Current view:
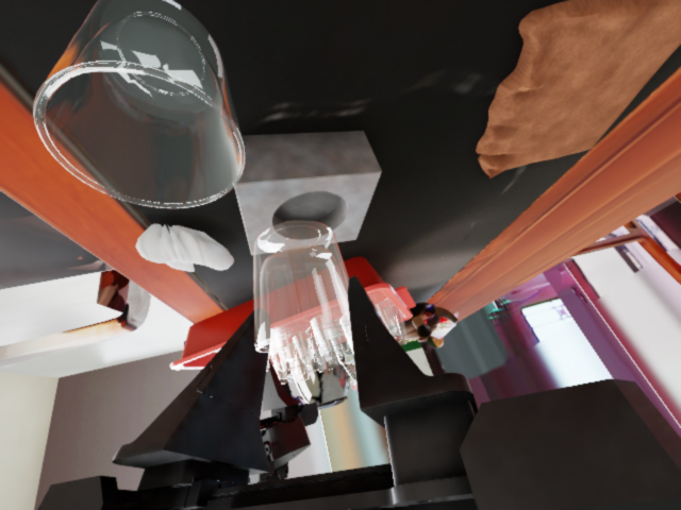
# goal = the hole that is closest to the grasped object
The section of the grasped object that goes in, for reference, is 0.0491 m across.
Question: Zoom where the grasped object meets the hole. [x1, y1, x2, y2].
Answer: [100, 150, 410, 460]
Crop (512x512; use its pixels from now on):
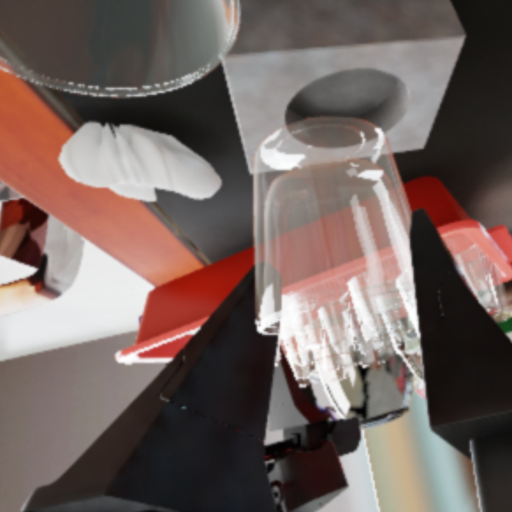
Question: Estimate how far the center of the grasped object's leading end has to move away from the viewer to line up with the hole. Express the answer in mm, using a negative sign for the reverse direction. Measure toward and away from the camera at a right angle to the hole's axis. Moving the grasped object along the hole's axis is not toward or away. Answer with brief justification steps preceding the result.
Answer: Leading end at x=319, y=146, hole at x=348, y=112
Gap along the axis ≈ 20.6 mm
Pushed straight in, it lands at x=309, y=100
Its miss has a component of 20.0 px toward the viewer
Scale that way ≈ 1.56 px/mm
Offset = 20.0 / 1.56 = 12.8 mm
=> 12.8
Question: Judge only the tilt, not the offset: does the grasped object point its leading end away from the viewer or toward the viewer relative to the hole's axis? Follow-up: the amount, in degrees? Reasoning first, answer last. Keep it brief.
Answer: If it were straight, the grasped object would be seen about 58° from end-on
It's seen about 63° from end-on
Its back end leans 63 - 58 = 5° away from the viewer, so its leading end points toward the viewer
=> toward, 5°
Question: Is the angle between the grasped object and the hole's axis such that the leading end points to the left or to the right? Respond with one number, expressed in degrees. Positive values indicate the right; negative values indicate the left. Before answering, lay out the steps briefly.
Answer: Leading end at x=319, y=146
50 mm back along its center line: x=346, y=286
If it were straight, that would be at x=350, y=281
The difference has a component of 5.5 px to the left
At about 3.27 px/mm, that's 5.5 / 3.27 = 1.7 mm
Its back end leans asin(1.7 / 50) = 2° that way, so its leading end points to the right
=> 2
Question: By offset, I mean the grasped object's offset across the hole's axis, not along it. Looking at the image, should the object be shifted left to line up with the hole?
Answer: No
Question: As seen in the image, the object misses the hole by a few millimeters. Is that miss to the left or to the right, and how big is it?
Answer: To the left, 13.4 mm
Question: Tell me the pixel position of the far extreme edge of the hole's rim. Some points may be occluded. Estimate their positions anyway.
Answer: x=354, y=145
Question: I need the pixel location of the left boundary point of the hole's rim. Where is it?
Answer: x=284, y=127
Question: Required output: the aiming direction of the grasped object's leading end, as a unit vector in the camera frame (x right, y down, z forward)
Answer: [-0.23, -0.90, 0.37]
